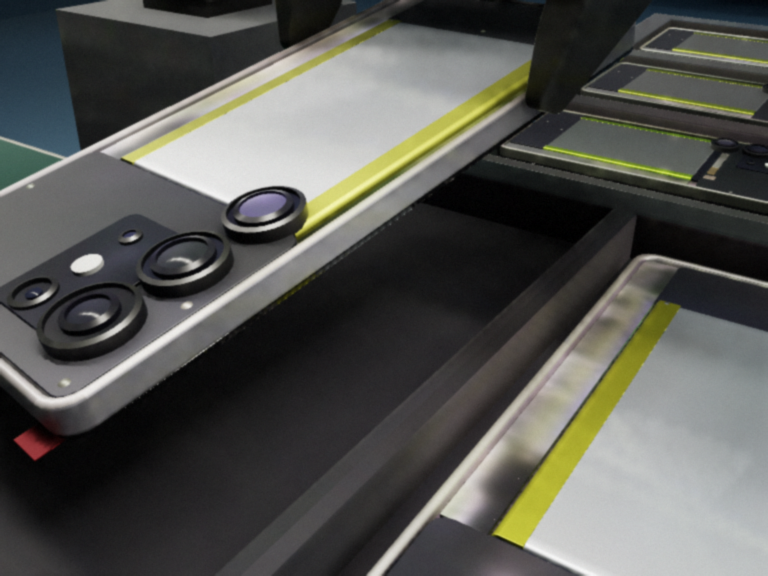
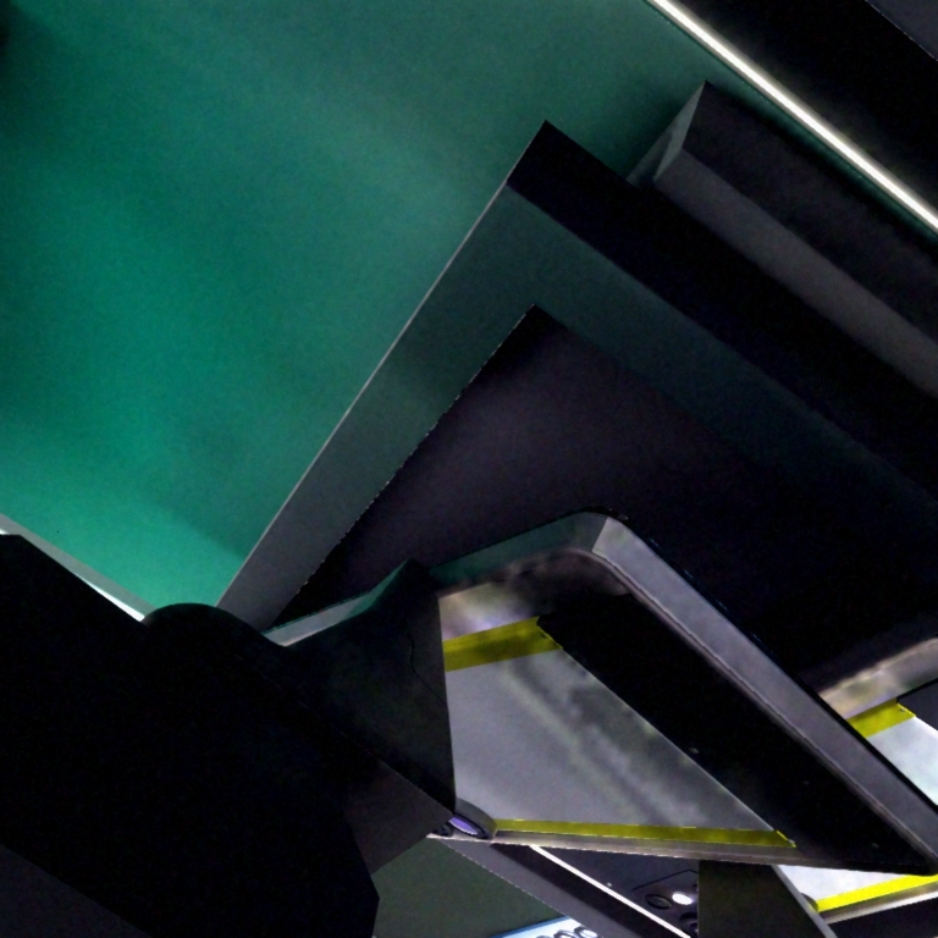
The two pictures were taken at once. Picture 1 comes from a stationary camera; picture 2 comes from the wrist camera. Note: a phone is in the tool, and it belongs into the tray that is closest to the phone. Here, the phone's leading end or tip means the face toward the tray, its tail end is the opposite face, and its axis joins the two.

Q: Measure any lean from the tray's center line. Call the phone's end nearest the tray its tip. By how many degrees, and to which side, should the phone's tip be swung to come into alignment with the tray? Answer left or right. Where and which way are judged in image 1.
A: 10 degrees, left
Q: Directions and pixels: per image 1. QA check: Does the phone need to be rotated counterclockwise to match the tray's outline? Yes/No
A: Yes
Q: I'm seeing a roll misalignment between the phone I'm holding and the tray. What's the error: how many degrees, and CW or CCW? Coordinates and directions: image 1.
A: 10° CW
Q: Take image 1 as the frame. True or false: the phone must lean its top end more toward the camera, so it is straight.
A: False
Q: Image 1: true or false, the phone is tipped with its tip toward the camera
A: false
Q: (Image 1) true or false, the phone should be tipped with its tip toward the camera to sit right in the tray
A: true
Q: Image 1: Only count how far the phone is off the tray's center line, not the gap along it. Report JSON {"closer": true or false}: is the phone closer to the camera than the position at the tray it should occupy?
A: {"closer": false}
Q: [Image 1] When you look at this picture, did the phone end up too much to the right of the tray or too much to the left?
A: right
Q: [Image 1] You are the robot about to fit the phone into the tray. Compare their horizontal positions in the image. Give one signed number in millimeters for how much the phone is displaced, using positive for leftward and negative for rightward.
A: -5.2 mm
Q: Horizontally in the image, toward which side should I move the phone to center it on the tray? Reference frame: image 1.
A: The left.
